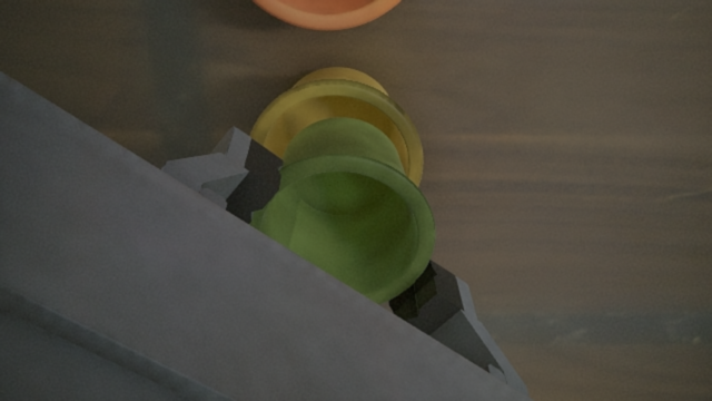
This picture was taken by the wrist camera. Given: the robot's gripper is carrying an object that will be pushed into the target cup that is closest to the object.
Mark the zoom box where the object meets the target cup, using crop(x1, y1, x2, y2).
crop(220, 10, 540, 330)
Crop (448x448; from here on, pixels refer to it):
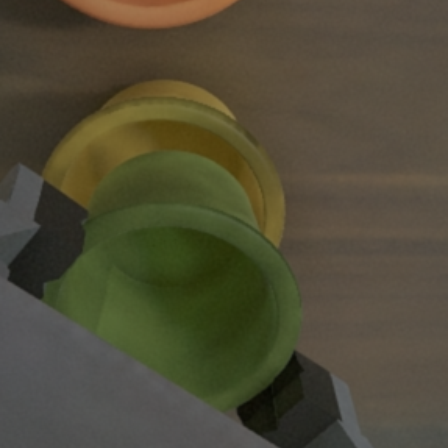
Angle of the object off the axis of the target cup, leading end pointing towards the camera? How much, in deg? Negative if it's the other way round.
4.2
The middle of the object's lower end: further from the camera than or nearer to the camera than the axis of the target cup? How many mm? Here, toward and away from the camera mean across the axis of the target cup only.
Nearer, 1.0 mm
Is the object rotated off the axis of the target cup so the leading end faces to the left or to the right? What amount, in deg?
Left, 1.0 degrees
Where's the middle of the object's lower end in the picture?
(169, 223)
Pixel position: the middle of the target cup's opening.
(160, 220)
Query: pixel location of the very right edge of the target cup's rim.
(264, 227)
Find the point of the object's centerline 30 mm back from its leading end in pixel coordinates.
(167, 301)
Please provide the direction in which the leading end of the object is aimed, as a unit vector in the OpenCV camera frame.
[-0.01, -0.54, 0.84]
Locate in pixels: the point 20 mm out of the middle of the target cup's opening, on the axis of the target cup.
(156, 262)
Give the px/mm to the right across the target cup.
4.5
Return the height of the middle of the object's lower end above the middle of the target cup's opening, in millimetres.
3.3 mm
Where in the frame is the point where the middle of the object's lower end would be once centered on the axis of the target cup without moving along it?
(159, 226)
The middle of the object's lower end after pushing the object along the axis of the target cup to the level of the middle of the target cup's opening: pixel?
(170, 216)
